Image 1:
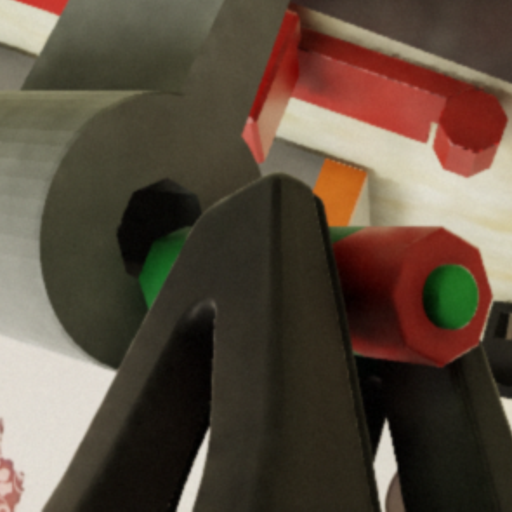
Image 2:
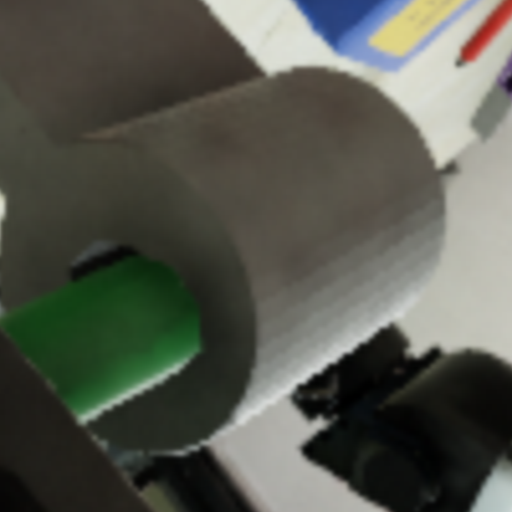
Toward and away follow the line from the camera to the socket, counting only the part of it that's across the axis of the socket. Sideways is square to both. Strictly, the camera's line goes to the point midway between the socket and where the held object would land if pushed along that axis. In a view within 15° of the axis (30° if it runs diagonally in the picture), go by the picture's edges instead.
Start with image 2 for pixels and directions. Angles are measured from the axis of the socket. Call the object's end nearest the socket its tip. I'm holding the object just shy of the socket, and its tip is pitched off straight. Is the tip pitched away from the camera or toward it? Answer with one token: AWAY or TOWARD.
TOWARD
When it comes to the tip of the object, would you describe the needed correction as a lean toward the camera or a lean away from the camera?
Away
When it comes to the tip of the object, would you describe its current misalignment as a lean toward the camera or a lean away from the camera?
Toward
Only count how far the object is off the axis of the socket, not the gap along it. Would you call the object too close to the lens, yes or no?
Yes
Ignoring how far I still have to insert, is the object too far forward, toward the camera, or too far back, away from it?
It's too far forward.
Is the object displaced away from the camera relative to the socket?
No
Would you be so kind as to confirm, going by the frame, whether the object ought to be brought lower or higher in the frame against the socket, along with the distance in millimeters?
Higher, 2.8 mm
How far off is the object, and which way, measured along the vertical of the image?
2.8 mm toward the bottom
